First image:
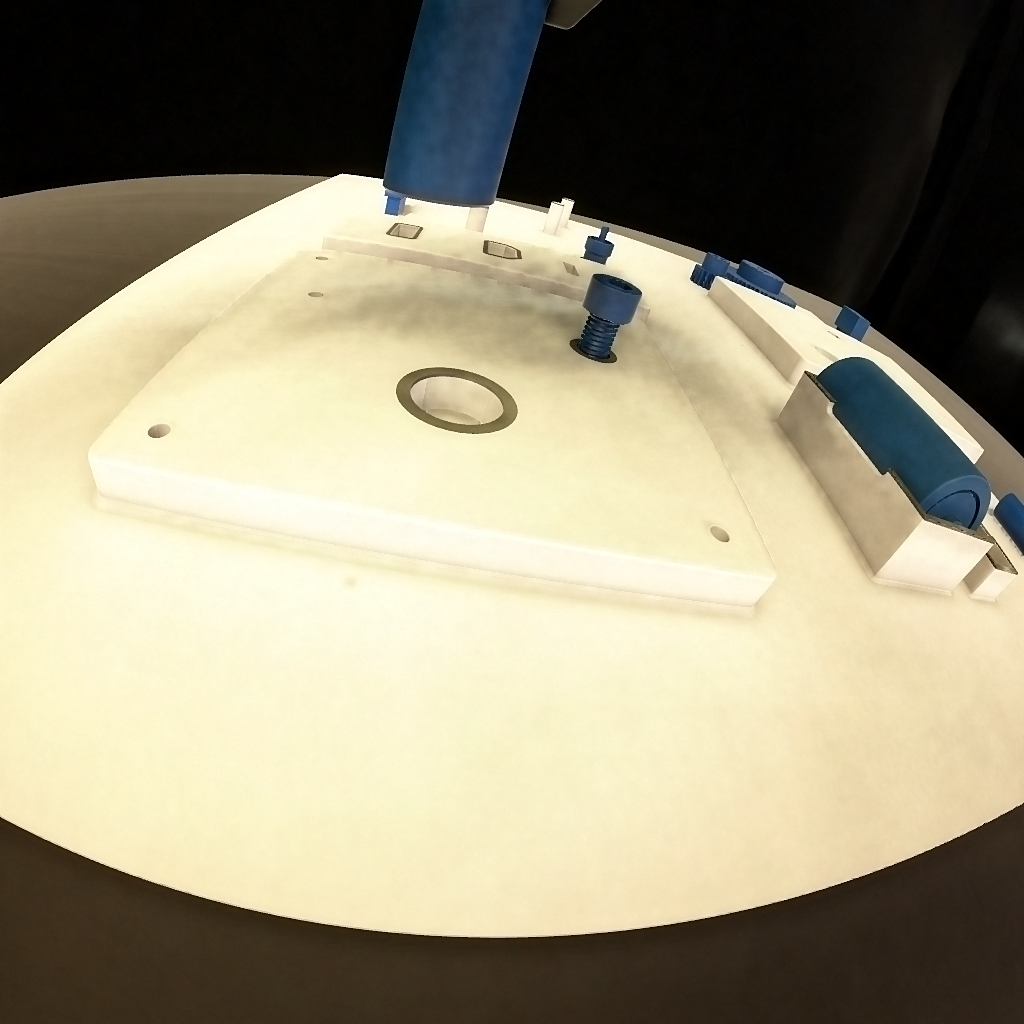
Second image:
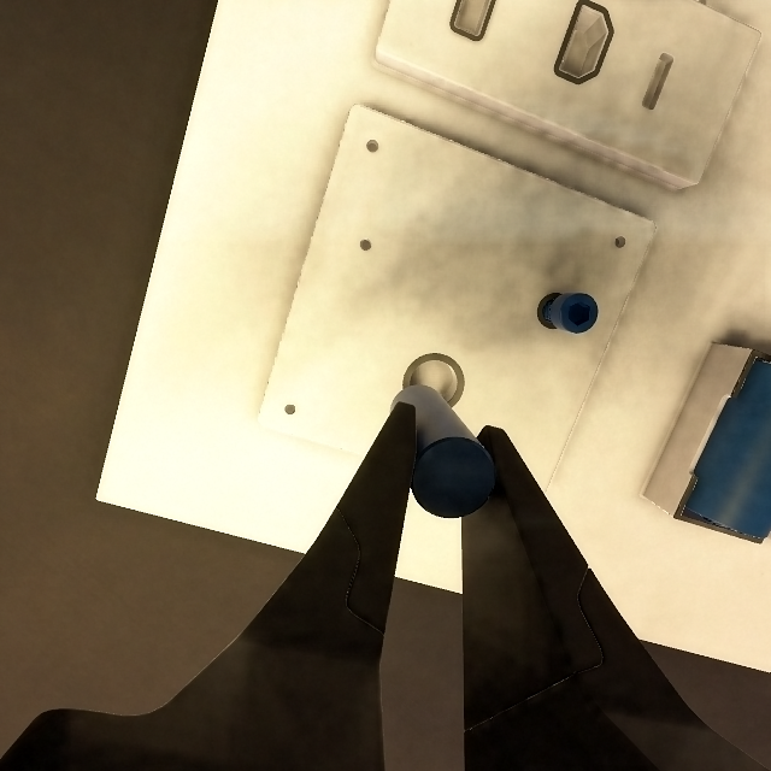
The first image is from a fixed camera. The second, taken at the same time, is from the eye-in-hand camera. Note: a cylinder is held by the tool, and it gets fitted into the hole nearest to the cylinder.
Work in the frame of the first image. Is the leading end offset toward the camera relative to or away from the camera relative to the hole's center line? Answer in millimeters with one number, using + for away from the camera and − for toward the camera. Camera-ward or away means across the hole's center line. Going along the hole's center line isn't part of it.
-4.0

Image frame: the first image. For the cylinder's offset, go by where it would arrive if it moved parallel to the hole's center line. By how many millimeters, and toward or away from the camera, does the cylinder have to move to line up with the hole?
4.0 mm away from the camera.
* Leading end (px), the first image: (438, 195)
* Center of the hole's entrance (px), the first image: (457, 397)
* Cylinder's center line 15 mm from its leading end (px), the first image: (460, 96)
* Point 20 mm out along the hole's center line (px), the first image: (483, 294)
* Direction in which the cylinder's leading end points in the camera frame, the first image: [-0.24, 0.72, 0.65]
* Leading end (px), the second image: (417, 412)
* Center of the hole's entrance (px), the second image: (433, 384)
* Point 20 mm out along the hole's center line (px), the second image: (445, 397)
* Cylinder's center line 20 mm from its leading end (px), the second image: (429, 433)
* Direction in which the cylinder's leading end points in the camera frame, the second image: [-0.07, -0.20, 0.98]
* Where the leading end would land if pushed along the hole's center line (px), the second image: (403, 386)
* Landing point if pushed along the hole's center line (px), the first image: (398, 397)

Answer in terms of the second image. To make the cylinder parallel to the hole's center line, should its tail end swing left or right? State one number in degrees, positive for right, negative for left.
1
